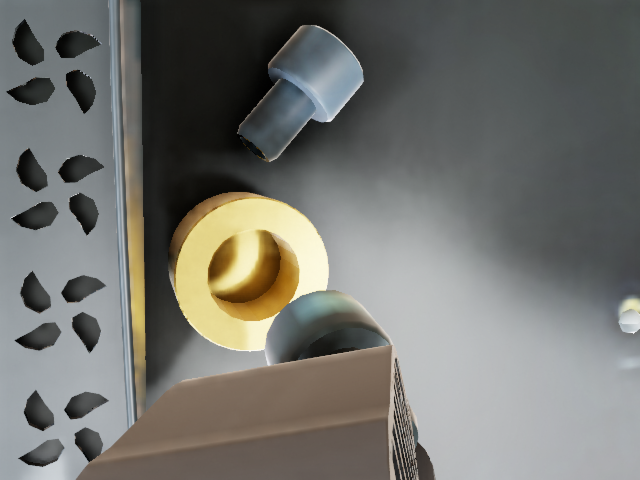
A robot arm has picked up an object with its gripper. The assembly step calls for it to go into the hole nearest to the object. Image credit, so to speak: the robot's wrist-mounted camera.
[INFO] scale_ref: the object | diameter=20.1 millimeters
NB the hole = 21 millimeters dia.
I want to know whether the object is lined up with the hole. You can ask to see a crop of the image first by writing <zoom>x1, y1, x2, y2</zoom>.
<zoom>100, 190, 380, 470</zoom>
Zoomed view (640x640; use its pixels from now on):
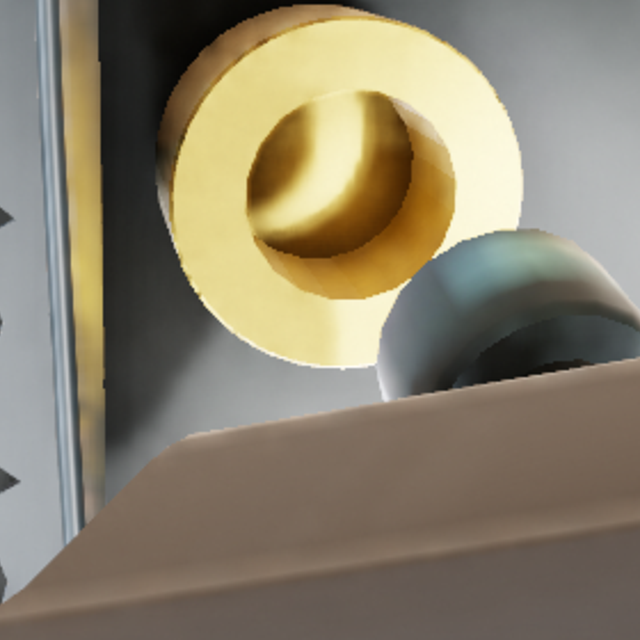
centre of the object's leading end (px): [497, 339]
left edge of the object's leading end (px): [372, 351]
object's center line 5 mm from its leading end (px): [516, 370]
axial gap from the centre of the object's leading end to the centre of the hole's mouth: 30.4 mm
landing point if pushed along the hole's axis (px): [408, 255]
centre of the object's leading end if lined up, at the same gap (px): [430, 266]
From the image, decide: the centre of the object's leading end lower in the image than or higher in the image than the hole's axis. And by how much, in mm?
lower, 6.4 mm
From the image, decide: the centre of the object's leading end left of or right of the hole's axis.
right
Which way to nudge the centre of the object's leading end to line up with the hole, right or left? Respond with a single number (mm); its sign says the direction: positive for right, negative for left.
-5.5
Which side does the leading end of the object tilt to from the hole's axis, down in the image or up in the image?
up
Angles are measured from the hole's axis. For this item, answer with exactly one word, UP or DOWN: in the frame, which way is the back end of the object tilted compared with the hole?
DOWN
